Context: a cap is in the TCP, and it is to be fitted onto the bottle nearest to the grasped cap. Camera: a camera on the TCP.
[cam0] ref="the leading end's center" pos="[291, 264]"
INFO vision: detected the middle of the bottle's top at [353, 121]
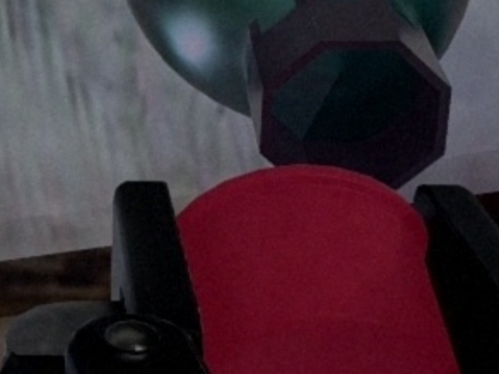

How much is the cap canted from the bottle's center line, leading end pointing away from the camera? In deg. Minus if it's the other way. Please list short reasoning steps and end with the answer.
Leading end at [291, 264]
10 mm back along its center line: [305, 331]
If it were straight, that would be at [305, 320]
The difference has a component of 11.0 px away from the camera
At about 7.14 px/mm, that's 11.0 / 7.14 = 1.5 mm
Its tail end leans asin(1.5 / 10) = 9° that way, so its leading end points towards the camera
=> -9

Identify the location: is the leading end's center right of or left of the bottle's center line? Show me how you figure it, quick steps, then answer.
Leading end at [291, 264], bottle at [353, 121]
Gap along the axis ≈ 19.5 mm
Pushed straight on, it lands at [269, 171]
Its miss has a component of 95.2 px left
Scale that way ≈ 7.66 px/mm
Offset = 95.2 / 7.66 = 12.4 mm
=> left

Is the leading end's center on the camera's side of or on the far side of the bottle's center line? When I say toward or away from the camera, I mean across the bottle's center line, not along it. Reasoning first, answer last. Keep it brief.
Leading end at [291, 264], bottle at [353, 121]
Gap along the axis ≈ 19.5 mm
Pushed straight on, it lands at [269, 171]
Its miss has a component of 27.1 px away from the camera
Scale that way ≈ 6.43 px/mm
Offset = 27.1 / 6.43 = 4.2 mm
=> far side
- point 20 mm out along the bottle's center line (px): [387, 213]
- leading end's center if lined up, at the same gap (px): [386, 211]
